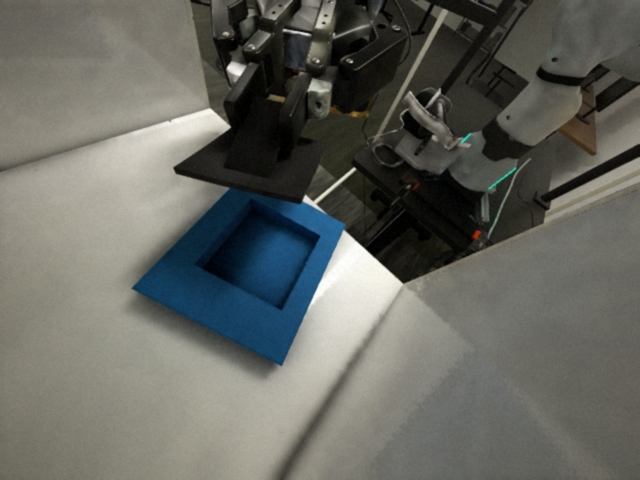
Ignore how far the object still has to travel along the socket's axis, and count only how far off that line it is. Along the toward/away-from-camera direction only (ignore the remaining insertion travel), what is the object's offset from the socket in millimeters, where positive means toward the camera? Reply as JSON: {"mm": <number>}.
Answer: {"mm": -33.5}
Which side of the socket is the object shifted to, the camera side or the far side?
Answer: The far side, 33.5 mm.
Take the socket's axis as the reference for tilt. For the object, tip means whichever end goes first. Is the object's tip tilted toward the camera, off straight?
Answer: Yes.
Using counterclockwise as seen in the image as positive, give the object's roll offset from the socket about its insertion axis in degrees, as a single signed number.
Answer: 8.6
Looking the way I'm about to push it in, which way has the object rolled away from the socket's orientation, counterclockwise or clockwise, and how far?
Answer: Counterclockwise, 8.6°.
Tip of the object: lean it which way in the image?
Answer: Left
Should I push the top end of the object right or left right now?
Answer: Right
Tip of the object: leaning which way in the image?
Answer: Right
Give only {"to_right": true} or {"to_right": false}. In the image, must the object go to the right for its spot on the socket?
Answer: {"to_right": true}
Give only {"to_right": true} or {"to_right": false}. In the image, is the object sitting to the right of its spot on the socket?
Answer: {"to_right": false}
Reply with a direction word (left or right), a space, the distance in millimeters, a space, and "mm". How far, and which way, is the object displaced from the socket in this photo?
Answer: left 5.1 mm
